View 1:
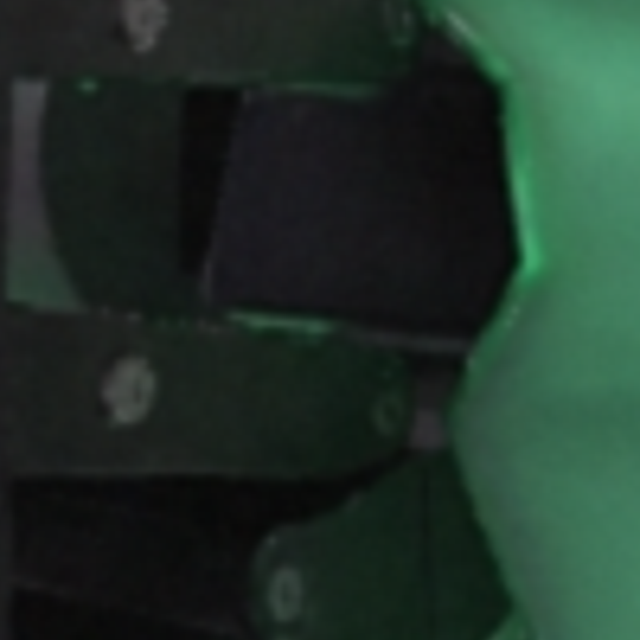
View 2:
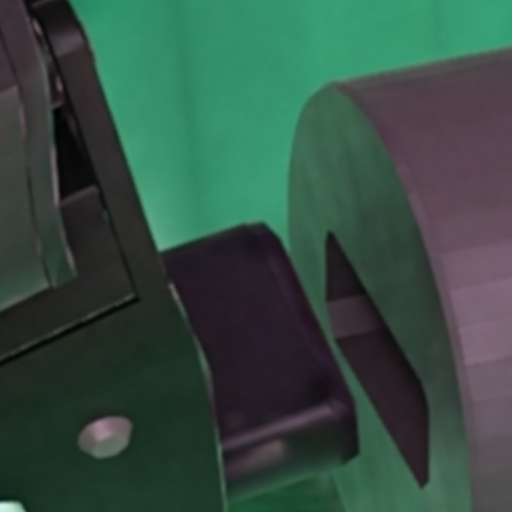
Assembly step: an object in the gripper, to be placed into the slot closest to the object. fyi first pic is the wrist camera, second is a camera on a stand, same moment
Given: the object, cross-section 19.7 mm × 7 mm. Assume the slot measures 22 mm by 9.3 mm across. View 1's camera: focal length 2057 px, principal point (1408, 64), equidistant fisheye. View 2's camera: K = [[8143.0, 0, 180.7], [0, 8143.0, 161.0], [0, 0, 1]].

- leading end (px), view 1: (240, 205)
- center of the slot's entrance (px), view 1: (222, 152)
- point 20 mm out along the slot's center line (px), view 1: (359, 157)
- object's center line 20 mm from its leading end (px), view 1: (405, 214)
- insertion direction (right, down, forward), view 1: [-0.93, 0.01, 0.38]
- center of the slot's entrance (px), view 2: (376, 360)
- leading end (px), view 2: (321, 335)
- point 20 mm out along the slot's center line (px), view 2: (103, 417)
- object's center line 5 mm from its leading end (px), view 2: (254, 357)
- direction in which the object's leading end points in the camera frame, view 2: [0.94, -0.30, 0.17]
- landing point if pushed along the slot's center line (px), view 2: (355, 328)
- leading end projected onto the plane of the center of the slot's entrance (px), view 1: (224, 204)

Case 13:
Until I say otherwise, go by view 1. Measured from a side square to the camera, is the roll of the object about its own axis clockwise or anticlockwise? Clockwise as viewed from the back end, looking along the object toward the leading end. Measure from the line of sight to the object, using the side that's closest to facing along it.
clockwise

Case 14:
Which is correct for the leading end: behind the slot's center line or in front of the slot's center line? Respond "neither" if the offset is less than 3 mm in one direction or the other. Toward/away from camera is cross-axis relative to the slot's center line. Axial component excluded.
neither

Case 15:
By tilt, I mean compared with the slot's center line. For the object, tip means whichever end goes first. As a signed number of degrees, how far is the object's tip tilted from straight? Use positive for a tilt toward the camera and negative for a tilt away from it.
+8°

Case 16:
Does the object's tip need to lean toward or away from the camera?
It needs to lean away from the camera.

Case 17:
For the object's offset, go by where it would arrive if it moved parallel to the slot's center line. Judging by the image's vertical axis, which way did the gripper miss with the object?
Down

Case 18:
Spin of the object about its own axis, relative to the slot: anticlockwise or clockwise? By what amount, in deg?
13° clockwise

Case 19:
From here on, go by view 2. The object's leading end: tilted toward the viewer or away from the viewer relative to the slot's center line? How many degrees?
5° toward
